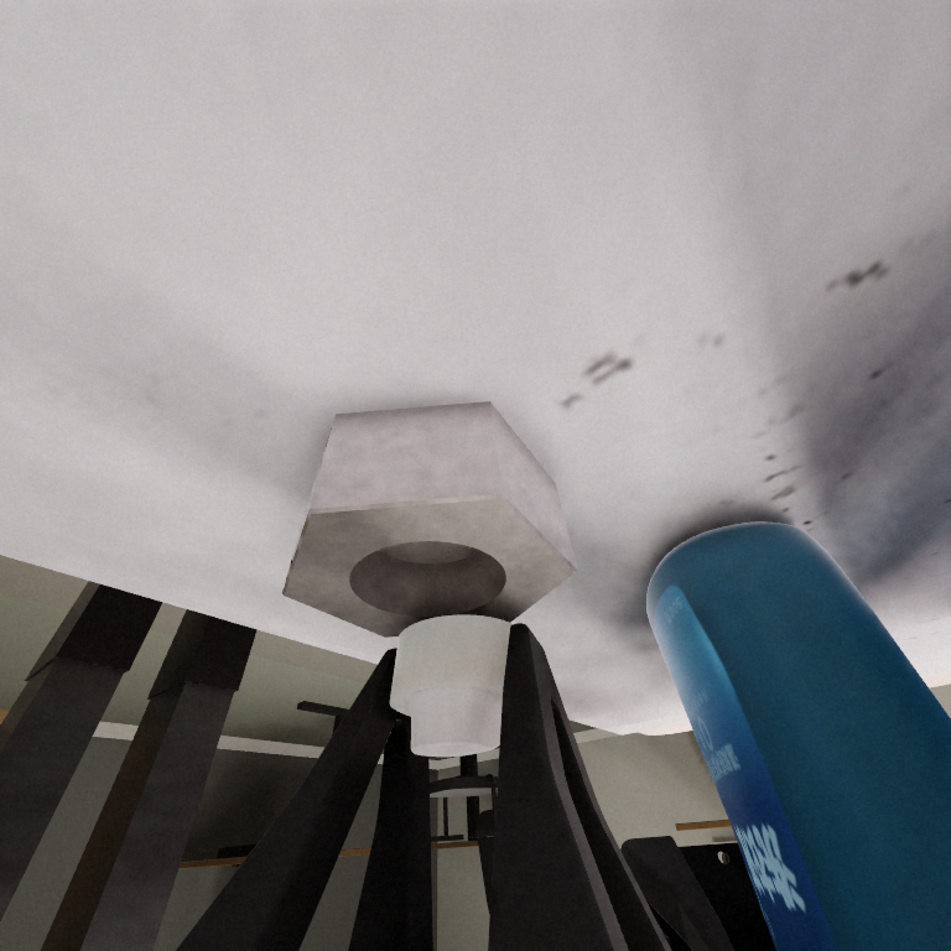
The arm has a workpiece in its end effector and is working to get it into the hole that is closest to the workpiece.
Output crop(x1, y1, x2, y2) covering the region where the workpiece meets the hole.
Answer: crop(310, 510, 660, 860)
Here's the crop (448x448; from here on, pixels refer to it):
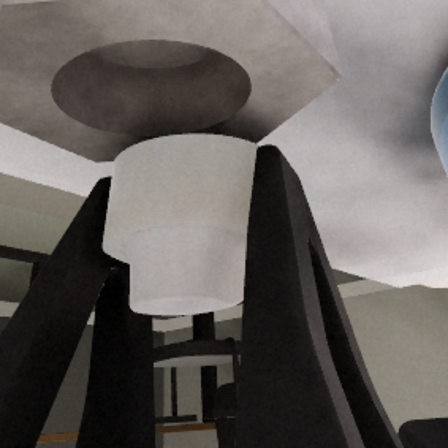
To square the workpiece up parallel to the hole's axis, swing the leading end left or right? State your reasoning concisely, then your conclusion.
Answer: Leading end at (195, 168)
20 mm back along its center line: (195, 288)
If it were straight, that would be at (199, 288)
The difference has a component of 4.3 px left
At about 5.94 px/mm, that's 4.3 / 5.94 = 0.7 mm
Its back end leans asin(0.7 / 20) = 2° that way, so its leading end points right
Answer: Left
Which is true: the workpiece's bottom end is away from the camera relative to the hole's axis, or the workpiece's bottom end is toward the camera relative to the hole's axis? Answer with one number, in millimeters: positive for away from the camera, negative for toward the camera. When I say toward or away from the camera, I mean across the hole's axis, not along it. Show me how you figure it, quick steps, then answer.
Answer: Leading end at (195, 168), hole at (153, 94)
Gap along the axis ≈ 4.7 mm
Pushed straight in, it lands at (194, 144)
Its miss has a component of 50.9 px away from the camera
Scale that way ≈ 2.38 px/mm
Offset = 50.9 / 2.38 = 21.4 mm
Answer: +21.4
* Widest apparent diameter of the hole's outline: 200 px
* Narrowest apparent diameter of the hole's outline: 96 px
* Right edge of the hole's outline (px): (251, 91)
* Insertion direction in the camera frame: [-0.06, -0.74, 0.67]
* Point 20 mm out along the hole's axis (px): (150, 222)
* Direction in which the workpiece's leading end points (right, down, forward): [-0.02, -0.73, 0.68]
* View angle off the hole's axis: 62°
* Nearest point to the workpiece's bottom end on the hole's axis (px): (152, 121)
